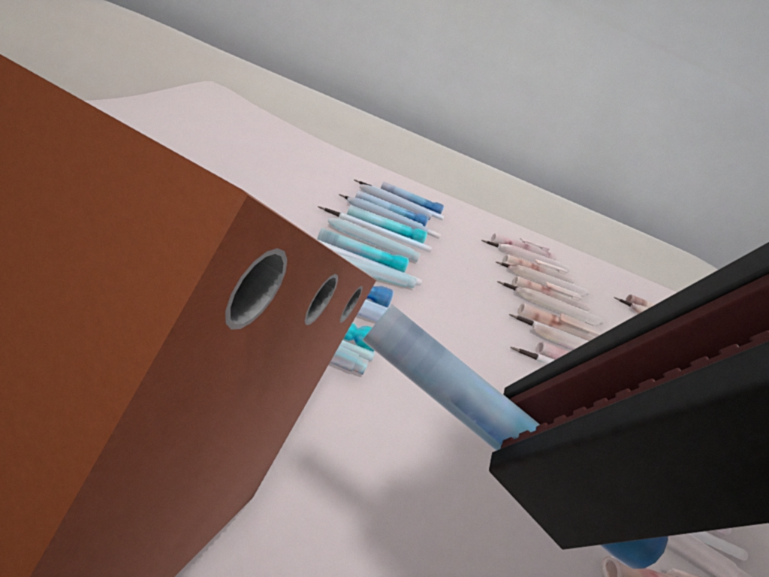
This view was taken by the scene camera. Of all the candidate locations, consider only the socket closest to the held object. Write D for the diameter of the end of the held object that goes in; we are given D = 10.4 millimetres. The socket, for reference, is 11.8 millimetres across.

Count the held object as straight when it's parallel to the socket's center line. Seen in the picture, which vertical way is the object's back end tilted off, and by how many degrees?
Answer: Down, 9°
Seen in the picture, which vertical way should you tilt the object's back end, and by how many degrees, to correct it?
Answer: Up, 9°
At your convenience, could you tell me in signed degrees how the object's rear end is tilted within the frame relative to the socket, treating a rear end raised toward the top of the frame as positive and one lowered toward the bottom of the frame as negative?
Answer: -9°
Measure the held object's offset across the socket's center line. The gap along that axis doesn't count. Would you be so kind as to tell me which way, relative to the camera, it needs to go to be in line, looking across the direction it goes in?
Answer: Away from the camera
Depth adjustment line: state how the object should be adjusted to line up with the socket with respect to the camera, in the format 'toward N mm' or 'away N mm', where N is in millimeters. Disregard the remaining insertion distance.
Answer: away 2 mm
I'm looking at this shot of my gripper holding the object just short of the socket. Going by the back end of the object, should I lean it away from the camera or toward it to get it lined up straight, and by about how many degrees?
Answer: Toward the camera, 7°
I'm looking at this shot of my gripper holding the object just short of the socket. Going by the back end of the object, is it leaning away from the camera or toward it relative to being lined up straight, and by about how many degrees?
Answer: Away from the camera, 7°
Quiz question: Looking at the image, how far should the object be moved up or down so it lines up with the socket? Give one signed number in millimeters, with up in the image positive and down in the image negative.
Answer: -2 mm
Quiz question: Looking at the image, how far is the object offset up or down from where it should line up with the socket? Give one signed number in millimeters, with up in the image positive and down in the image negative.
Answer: +2 mm
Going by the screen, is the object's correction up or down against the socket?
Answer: The correction is down on the screen.
